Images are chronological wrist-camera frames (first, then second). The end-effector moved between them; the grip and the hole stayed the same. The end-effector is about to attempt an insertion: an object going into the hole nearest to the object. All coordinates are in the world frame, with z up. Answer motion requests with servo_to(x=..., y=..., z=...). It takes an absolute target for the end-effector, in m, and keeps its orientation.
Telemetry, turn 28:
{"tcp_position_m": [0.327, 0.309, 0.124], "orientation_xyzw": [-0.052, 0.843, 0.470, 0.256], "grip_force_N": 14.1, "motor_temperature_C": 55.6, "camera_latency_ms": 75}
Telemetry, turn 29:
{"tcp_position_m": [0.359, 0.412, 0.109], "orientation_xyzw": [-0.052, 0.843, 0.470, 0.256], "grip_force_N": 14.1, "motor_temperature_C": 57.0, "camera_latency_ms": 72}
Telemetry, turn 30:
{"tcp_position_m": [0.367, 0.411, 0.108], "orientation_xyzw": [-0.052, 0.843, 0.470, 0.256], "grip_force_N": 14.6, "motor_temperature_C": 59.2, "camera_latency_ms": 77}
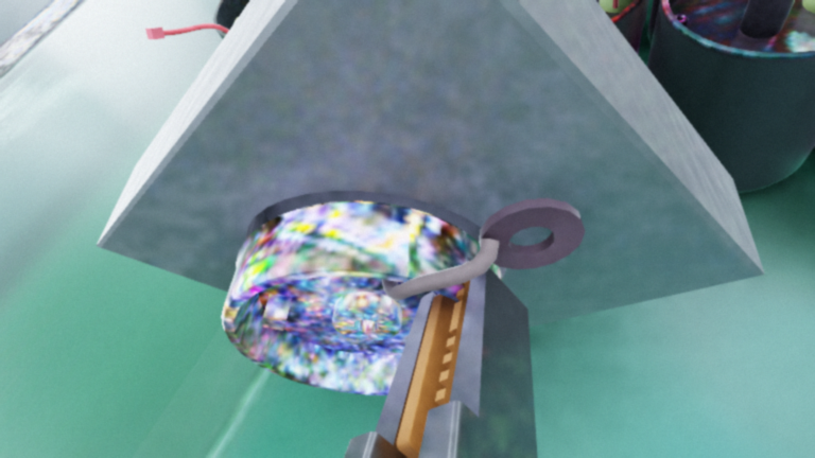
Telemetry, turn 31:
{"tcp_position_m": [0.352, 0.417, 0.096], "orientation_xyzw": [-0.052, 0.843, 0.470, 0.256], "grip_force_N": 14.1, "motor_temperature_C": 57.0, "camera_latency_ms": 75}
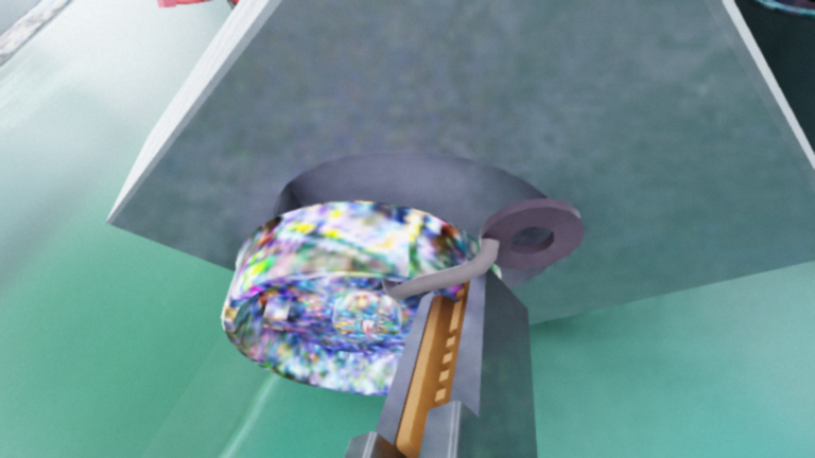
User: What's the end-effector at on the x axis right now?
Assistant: 0.352
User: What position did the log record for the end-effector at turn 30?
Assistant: [0.367, 0.411, 0.108]
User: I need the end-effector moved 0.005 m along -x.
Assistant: servo_to(x=0.347, y=0.417, z=0.096)
